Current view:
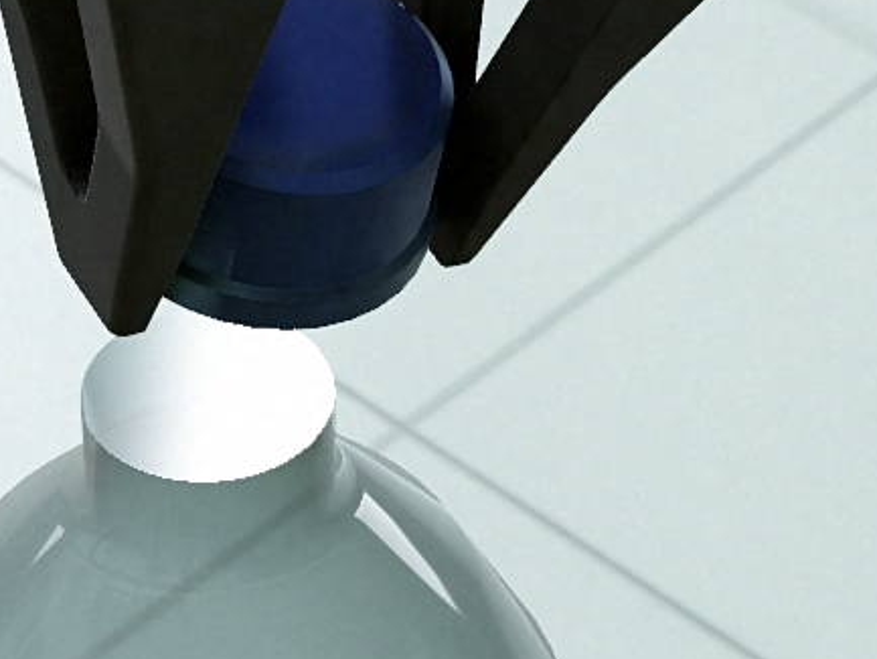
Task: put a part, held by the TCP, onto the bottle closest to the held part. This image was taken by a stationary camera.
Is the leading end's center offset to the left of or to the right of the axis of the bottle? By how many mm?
6 mm right
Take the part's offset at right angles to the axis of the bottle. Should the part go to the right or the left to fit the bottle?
It should go to the left.
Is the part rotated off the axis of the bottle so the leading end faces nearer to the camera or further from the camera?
Further
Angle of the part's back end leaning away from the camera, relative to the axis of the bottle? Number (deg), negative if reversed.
-4
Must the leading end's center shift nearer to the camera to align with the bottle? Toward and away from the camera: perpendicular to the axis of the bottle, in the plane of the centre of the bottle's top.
Yes
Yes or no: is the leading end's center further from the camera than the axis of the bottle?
Yes
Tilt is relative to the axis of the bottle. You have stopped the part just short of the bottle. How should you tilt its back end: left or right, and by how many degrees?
Left, 10°
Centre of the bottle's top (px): (207, 393)
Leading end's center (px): (260, 202)
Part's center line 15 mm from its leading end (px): (283, 98)
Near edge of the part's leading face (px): (262, 329)
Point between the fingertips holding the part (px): (267, 264)
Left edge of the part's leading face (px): (86, 186)
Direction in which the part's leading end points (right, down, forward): [-0.21, 0.68, 0.70]
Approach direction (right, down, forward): [-0.03, 0.73, 0.68]
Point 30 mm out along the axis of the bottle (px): (199, 173)
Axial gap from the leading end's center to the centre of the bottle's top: 17 mm
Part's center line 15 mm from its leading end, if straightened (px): (257, 90)
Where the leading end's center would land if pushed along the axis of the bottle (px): (263, 322)
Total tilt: 11 degrees
